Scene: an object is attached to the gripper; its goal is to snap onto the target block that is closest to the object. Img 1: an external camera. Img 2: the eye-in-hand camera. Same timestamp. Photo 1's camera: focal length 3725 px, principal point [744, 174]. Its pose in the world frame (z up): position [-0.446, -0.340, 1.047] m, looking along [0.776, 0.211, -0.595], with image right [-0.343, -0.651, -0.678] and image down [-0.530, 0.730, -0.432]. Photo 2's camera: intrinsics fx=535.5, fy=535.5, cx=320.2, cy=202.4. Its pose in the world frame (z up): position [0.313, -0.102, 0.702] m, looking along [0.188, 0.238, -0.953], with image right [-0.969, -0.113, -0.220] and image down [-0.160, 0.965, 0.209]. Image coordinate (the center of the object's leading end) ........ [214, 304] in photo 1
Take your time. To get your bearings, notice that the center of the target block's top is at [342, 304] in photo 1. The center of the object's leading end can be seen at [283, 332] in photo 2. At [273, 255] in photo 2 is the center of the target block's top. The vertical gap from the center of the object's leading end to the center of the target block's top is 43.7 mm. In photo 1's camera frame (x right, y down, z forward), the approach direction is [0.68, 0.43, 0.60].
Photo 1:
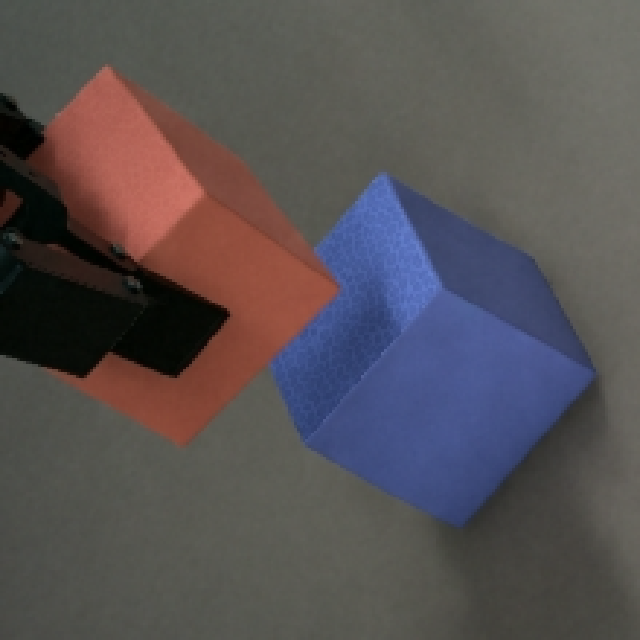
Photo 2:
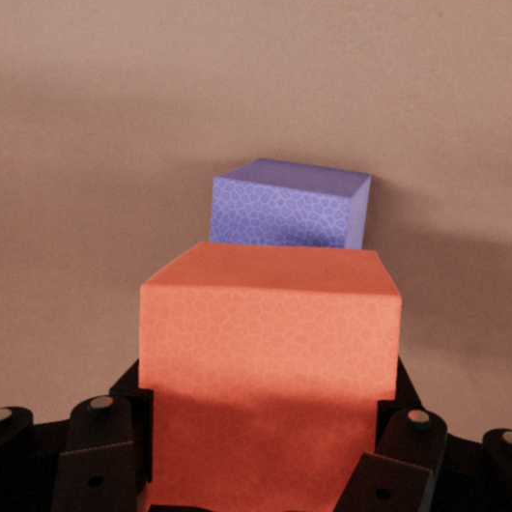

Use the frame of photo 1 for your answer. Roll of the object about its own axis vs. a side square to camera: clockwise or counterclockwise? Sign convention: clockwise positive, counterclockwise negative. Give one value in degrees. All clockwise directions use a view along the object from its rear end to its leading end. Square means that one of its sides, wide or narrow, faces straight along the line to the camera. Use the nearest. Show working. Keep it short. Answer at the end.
Across its leading end, its midline runs from [135, 385] to [293, 223]
Square to the camera, that would run from [149, 400] to [278, 209]
So it's rolled about 14° clockwise
Answer: 14
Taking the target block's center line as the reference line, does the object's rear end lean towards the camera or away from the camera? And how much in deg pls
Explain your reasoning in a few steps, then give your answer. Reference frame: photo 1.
Leading end at [214, 304]
50 mm back along its center line: [96, 226]
If it were straight, that would be at [66, 225]
The difference has a component of 21.8 px towards the camera
At about 1.86 px/mm, that's 21.8 / 1.86 = 11.7 mm
Its rear end leans asin(11.7 / 50) = 14° that way, so its leading end points away from the camera
Answer: 14 deg towards
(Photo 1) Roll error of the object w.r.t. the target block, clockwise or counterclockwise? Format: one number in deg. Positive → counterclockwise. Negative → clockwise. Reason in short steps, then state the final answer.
Across its leading end, its midline runs from [135, 385] to [293, 223]
Matched to the target block, that would run from [131, 379] to [297, 228]
So it's rolled about 5° counterclockwise
Answer: 5
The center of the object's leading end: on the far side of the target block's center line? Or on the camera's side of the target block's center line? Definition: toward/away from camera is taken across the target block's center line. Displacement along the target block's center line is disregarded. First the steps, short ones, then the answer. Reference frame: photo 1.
Photo 1: leading end at [214, 304], target block at [342, 304]
Photo 2: leading end at [283, 332], target block at [273, 255]
Let g be the gap along the axis, d the offset away from photo 1's camera, and s the offset downward in photo 1
s ≈ 16.6 mm
In photo 1 it looks 29.6 mm out along the axis: 0.85 g + 0.53 d - 0.01 s = 29.6
In photo 2 it looks 21.3 mm across the axis (down is positive): -0.52 d + 0.85 s = 21.3
Solving: g = 43.6 mm, d = -13.8 mm
Answer: camera's side
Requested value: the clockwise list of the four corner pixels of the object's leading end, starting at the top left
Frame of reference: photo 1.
[244, 159], [344, 289], [182, 454], [89, 319]
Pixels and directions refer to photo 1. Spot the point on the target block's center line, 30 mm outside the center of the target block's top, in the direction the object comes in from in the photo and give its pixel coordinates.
[260, 259]
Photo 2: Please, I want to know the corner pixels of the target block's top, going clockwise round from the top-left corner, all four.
[211, 175], [351, 198], [333, 334], [203, 307]
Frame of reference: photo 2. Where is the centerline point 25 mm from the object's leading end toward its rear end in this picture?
[277, 359]
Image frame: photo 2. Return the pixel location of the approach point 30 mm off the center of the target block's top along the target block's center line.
[248, 280]
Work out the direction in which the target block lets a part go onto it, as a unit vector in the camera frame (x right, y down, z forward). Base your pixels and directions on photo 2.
[0.22, -0.21, 0.95]
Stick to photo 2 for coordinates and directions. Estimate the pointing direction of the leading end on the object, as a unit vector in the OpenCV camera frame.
[0.01, -0.09, 1.00]
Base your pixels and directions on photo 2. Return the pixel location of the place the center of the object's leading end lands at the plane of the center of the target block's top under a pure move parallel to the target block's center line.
[313, 286]
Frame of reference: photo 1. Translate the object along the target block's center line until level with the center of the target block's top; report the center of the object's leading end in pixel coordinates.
[336, 370]
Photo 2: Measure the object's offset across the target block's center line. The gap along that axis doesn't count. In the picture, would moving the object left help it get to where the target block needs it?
Yes
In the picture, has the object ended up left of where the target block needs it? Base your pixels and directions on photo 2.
No
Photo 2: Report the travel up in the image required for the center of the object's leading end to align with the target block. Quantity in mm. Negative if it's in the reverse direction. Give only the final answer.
12.5
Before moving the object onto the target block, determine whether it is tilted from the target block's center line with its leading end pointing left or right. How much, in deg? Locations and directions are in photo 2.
12 deg left
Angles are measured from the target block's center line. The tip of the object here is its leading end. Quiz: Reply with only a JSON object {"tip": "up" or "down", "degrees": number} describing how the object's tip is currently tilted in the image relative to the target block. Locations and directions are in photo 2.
{"tip": "down", "degrees": 7}
